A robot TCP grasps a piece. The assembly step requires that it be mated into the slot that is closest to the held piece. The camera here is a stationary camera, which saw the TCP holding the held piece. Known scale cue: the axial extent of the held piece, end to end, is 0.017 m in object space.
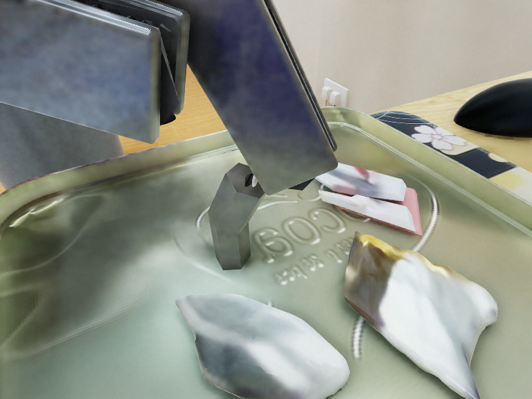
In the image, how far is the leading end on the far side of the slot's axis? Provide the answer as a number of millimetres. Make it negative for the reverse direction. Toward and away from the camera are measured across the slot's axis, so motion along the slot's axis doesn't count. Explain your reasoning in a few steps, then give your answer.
Leading end at (254, 183), slot at (248, 179)
Gap along the axis ≈ 0.7 mm
Pushed straight in, it lands at (253, 184)
Its miss has a component of 1.9 px to the near side
Scale that way ≈ 1.75 px/mm
Offset = 1.9 / 1.75 = 1.1 mm
Answer: -1.1
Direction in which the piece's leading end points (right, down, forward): [-0.29, 0.74, 0.61]
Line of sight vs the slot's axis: 48°
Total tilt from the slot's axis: 10°
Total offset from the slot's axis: 2.6 mm
